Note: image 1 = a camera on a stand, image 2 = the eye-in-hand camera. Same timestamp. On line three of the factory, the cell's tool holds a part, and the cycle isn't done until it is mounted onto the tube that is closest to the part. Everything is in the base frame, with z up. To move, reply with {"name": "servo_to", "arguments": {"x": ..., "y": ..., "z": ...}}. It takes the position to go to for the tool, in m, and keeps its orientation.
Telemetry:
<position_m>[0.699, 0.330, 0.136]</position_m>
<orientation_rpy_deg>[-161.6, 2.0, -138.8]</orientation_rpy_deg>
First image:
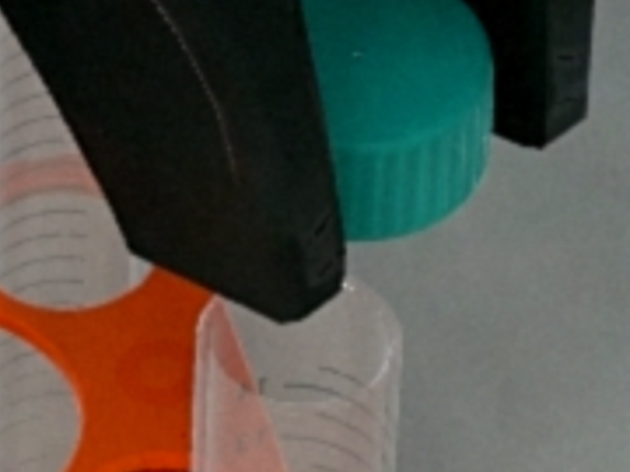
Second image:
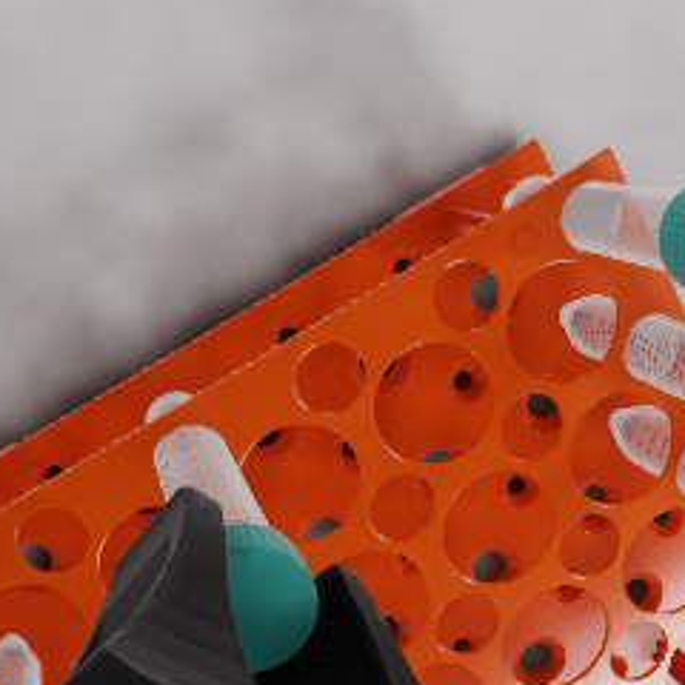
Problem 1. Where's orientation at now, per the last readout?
[-161.6, 2.0, -138.8]
